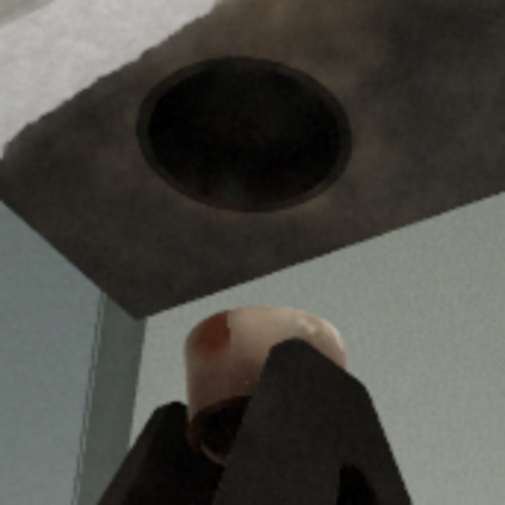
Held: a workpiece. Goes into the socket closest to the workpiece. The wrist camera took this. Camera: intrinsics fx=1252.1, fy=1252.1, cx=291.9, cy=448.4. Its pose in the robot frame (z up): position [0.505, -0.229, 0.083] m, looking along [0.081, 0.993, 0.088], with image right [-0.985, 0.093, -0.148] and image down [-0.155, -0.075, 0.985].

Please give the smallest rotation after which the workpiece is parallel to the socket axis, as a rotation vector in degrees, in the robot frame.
[4, 0, 1]

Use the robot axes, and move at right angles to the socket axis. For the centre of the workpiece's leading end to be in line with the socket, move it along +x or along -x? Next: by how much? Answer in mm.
1.9 mm +x

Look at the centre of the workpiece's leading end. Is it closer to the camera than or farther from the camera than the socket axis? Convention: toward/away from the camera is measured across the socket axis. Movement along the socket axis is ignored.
Farther

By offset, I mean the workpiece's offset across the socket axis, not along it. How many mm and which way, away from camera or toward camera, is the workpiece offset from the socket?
9.6 mm away from the camera.

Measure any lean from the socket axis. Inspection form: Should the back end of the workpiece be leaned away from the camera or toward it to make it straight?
The back end should be leaned 4° toward the camera.

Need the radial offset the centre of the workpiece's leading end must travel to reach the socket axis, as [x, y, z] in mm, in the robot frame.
[1.9, -8.2, -5.1]

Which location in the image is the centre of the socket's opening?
(245, 140)

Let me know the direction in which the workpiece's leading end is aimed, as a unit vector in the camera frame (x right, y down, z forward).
[-0.04, -0.90, 0.43]

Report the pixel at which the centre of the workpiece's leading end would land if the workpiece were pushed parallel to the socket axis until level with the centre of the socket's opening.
(262, 192)
